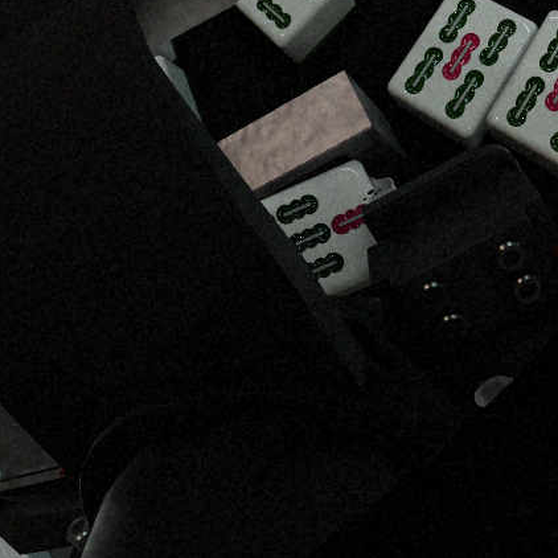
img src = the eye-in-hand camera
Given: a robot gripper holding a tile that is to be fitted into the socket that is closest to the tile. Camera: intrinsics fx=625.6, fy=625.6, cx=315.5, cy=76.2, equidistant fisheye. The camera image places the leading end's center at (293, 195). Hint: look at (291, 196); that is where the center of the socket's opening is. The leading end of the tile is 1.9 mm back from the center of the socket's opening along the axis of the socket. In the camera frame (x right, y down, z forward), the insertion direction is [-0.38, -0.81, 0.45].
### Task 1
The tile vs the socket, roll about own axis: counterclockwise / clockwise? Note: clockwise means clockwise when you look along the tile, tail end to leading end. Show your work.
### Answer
Across its leading end, its midline runs from (227, 223) to (359, 166)
Matched to the socket, that would run from (233, 226) to (357, 162)
So it's rolled about 13° clockwise
Answer: Clockwise
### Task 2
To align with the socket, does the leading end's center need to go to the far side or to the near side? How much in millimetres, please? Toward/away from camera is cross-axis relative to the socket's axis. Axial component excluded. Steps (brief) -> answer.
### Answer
Leading end at (293, 195), socket at (291, 196)
Gap along the axis ≈ 1.9 mm
Pushed straight in, it lands at (291, 190)
Its miss has a component of 5.5 px to the near side
Scale that way ≈ 1.01 px/mm
Offset = 5.5 / 1.01 = 5.4 mm
Answer: Far side, 5.4 mm
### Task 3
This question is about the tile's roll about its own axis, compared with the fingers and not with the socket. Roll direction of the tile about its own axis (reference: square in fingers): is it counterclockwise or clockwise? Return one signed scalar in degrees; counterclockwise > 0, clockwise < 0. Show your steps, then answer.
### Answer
Across its leading end, its midline runs from (227, 223) to (359, 166)
Square in the fingers, that would run from (233, 226) to (357, 162)
So it's rolled about 12° clockwise
Answer: -12
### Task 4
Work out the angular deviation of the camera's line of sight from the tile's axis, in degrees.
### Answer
73 degrees
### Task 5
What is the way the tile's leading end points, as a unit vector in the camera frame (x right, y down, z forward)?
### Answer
[-0.38, -0.81, 0.44]
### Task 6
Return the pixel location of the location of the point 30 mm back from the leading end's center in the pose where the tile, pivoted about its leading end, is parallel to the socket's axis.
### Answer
(332, 286)
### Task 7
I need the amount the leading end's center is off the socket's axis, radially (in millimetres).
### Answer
5.5 mm
